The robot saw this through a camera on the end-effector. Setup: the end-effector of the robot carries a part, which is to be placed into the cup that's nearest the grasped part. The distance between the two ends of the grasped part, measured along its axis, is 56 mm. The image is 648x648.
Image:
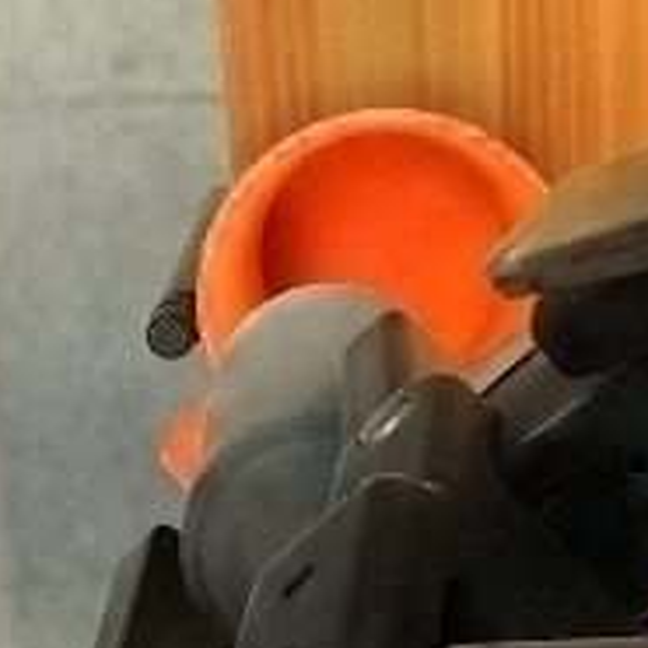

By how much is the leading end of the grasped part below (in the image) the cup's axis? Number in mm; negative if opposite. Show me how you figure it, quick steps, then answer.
Leading end at [331, 396], cup at [391, 306]
Gap along the axis ≈ 52.2 mm
Pushed straight in, it lands at [329, 301]
Its miss has a component of 6.6 px toward the top of the picture
Scale that way ≈ 6.55 px/mm
Offset = 6.6 / 6.55 = 1.0 mm
So: -1.0

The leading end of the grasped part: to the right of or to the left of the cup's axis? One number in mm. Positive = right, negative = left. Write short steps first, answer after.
Leading end at [331, 396], cup at [391, 306]
Gap along the axis ≈ 52.2 mm
Pushed straight in, it lands at [329, 301]
Its miss has a component of 61.7 px left
Scale that way ≈ 6.68 px/mm
Offset = 61.7 / 6.68 = 9.2 mm
So: -9.2

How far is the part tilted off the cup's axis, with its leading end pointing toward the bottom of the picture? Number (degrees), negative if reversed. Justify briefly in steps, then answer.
Leading end at [331, 396]
30 mm back along its center line: [330, 476]
If it were straight, that would be at [333, 474]
The difference has a component of 1.9 px toward the bottom of the picture
At about 9.03 px/mm, that's 1.9 / 9.03 = 0.2 mm
Its tail end leans asin(0.2 / 30) = 0° that way
So: 0

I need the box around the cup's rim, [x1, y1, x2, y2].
[209, 124, 571, 477]

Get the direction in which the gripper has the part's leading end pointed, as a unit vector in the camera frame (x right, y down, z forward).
[-0.06, -0.34, 0.94]
